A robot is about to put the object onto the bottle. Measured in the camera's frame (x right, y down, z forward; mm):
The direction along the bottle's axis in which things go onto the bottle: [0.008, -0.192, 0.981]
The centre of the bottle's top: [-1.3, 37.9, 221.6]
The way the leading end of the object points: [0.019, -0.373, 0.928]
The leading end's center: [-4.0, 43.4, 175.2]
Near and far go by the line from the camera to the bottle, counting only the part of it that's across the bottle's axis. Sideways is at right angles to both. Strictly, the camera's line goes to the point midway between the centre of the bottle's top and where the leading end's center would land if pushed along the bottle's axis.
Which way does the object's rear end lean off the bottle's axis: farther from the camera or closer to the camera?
farther
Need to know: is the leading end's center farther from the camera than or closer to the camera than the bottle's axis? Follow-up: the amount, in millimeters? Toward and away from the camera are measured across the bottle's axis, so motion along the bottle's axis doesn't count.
3 mm closer
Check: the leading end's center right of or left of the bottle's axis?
left
